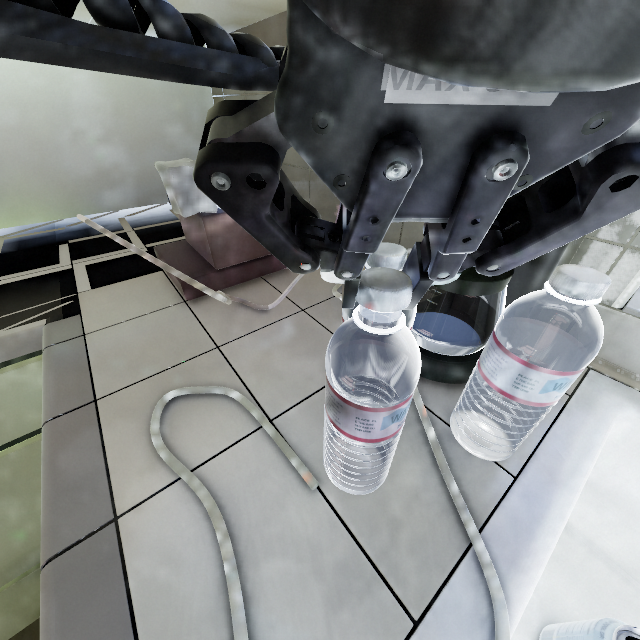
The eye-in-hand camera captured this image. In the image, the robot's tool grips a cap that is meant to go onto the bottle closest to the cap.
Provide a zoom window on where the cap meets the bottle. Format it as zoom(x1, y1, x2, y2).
zoom(330, 270, 430, 370)
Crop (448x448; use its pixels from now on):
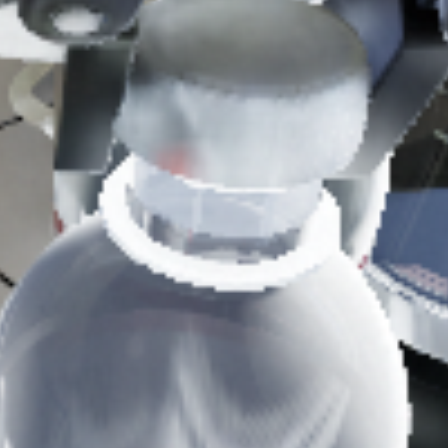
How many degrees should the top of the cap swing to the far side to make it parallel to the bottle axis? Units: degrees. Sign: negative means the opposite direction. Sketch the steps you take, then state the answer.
Leading end at (232, 121)
10 mm back along its center line: (243, 48)
If it were straight, that would be at (244, 49)
The difference has a component of 0.8 px to the far side
At about 4.19 px/mm, that's 0.8 / 4.19 = 0.2 mm
Its top leans asin(0.2 / 10) = 1° that way, so its leading end points to the near side
Answer: -1
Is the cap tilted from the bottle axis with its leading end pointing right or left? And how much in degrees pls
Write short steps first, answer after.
Leading end at (232, 121)
10 mm back along its center line: (243, 48)
If it were straight, that would be at (244, 49)
The difference has a component of 0.3 px left
At about 8.8 px/mm, that's 0.3 / 8.8 = 0.0 mm
Its top leans asin(0.0 / 10) = 0° that way
Answer: 0 degrees
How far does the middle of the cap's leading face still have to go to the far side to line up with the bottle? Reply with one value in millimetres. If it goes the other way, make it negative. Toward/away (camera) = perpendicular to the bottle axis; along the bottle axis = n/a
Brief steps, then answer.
Leading end at (232, 121), bottle at (230, 139)
Gap along the axis ≈ 7.1 mm
Pushed straight on, it lands at (224, 169)
Its miss has a component of 30.9 px to the near side
Scale that way ≈ 4.36 px/mm
Offset = 30.9 / 4.36 = 7.1 mm
Answer: 7.1
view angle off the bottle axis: 57 degrees
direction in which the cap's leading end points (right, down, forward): [0.00, 0.81, 0.59]
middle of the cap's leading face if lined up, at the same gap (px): (238, 92)
